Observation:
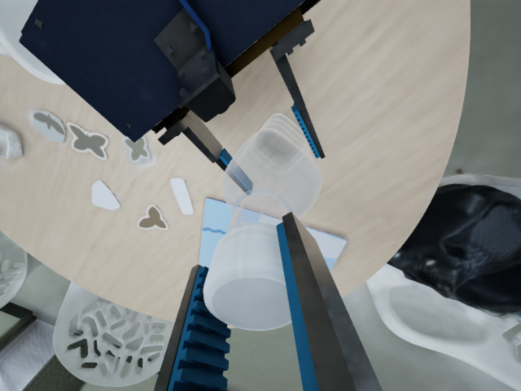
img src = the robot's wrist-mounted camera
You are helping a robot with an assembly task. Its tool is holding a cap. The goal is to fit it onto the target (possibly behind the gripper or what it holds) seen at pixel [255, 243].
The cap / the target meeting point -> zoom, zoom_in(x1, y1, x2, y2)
zoom_in(200, 180, 340, 320)
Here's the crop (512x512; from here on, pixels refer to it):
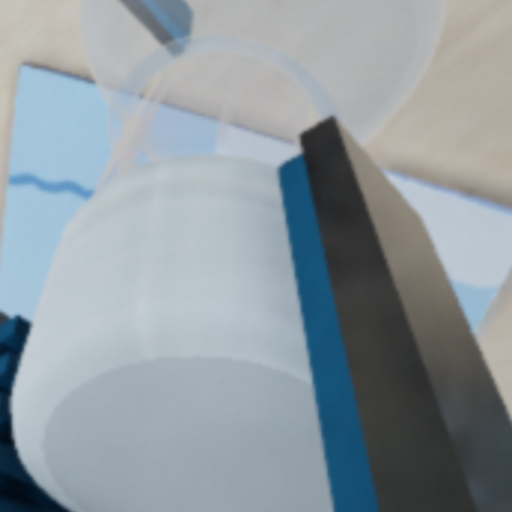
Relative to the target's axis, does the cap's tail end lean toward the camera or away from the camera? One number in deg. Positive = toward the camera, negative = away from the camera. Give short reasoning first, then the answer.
Leading end at (211, 262)
20 mm back along its center line: (202, 440)
If it were straight, that would be at (176, 435)
The difference has a component of 0.1 px away from the camera
At about 7.29 px/mm, that's 0.1 / 7.29 = 0.0 mm
Its tail end leans asin(0.0 / 20) = 0° that way
So: 0
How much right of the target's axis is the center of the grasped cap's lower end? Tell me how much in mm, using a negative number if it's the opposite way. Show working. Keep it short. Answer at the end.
Leading end at (211, 262), target at (203, 230)
Gap along the axis ≈ 5.0 mm
Pushed straight on, it lands at (218, 231)
Its miss has a component of 15.0 px right
Scale that way ≈ 8.61 px/mm
Offset = 15.0 / 8.61 = 1.7 mm
So: 1.7
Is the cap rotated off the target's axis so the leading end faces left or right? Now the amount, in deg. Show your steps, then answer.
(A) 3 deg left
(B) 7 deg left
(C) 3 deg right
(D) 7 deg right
Leading end at (211, 262)
20 mm back along its center line: (202, 440)
If it were straight, that would be at (176, 435)
The difference has a component of 27.0 px right
At about 11.94 px/mm, that's 27.0 / 11.94 = 2.3 mm
Its tail end leans asin(2.3 / 20) = 7° that way, so its leading end points left
So: B
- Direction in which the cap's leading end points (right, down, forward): [0.03, -0.48, 0.88]
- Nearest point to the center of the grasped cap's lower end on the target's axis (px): (195, 261)
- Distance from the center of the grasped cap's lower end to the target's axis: 1.8 mm
